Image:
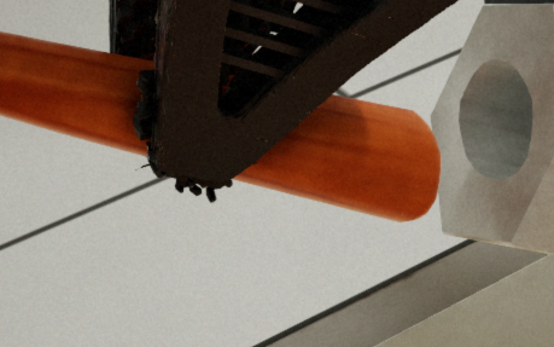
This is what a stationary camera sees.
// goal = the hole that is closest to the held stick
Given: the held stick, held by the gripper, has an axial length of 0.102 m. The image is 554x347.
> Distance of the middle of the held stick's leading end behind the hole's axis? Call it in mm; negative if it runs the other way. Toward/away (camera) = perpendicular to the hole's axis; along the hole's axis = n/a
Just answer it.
-3

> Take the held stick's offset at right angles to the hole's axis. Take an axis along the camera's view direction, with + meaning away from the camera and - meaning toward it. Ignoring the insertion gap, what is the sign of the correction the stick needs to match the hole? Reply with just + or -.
+

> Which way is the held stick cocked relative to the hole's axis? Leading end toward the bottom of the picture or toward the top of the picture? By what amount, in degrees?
1° down

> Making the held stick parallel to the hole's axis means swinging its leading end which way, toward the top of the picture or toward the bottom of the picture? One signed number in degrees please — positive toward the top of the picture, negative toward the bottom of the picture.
1

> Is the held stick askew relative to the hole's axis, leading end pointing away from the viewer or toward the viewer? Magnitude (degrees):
0°

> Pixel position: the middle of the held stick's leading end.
(419, 169)

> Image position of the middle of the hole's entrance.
(496, 120)

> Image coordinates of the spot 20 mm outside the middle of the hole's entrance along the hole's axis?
(406, 101)

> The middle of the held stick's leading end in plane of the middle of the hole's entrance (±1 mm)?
no

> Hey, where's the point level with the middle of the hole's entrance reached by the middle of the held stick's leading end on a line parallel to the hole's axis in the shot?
(491, 184)
